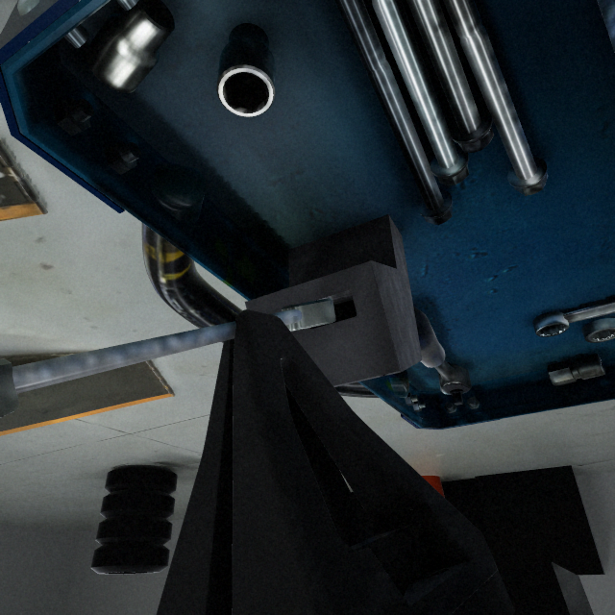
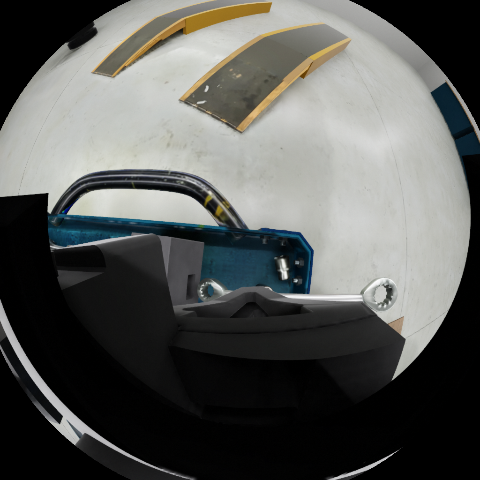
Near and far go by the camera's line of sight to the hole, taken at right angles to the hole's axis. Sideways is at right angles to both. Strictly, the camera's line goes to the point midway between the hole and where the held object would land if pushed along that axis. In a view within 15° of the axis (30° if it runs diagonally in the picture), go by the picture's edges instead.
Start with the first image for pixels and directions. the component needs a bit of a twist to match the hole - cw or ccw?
ccw
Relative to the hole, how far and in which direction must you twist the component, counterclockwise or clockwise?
Twist it 7° counterclockwise.
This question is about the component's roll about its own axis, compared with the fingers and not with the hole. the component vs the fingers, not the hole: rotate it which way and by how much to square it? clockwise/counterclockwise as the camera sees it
counterclockwise, 20°
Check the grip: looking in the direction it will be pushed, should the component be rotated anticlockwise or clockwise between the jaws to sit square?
It should be rotated anticlockwise between the jaws.
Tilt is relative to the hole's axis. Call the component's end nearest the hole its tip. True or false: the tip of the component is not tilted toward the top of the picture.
False
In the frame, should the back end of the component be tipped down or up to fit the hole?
up
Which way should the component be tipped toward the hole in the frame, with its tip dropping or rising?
dropping
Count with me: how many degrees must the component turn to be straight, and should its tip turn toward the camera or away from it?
6 degrees, away from the camera.
